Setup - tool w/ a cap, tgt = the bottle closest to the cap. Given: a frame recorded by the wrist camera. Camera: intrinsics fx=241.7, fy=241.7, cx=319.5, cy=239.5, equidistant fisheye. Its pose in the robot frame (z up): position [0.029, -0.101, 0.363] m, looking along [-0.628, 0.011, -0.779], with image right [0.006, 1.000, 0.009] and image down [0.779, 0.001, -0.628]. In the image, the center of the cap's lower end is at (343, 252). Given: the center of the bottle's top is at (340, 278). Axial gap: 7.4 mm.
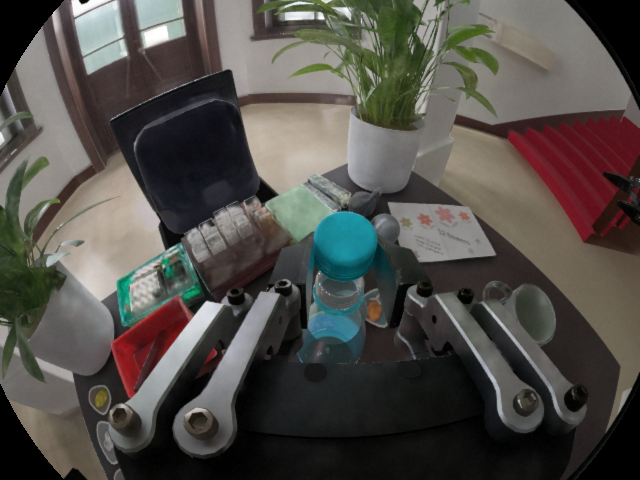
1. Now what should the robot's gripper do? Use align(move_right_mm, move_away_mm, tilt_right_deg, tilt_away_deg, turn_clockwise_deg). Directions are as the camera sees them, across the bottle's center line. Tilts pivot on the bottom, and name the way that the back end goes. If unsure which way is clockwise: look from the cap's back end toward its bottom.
align(0.5, -11.1, 0, 9, 0)
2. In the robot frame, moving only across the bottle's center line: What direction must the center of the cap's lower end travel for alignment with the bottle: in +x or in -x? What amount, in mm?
+x, 11.0 mm
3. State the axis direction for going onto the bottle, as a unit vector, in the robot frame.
[0.00, 0.00, -1.00]
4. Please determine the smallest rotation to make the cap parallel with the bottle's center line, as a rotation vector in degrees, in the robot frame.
[-2, -9, 0]
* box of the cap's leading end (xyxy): [312, 226, 374, 282]
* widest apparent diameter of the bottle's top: 46 px
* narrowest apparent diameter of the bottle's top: 40 px
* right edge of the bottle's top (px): (363, 281)
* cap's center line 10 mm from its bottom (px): (345, 243)
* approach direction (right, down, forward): [-0.01, 0.63, 0.78]
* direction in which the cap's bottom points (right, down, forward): [0.02, 0.50, 0.86]
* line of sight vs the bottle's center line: 30°
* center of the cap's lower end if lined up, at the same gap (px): (341, 270)
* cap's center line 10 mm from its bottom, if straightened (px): (345, 240)
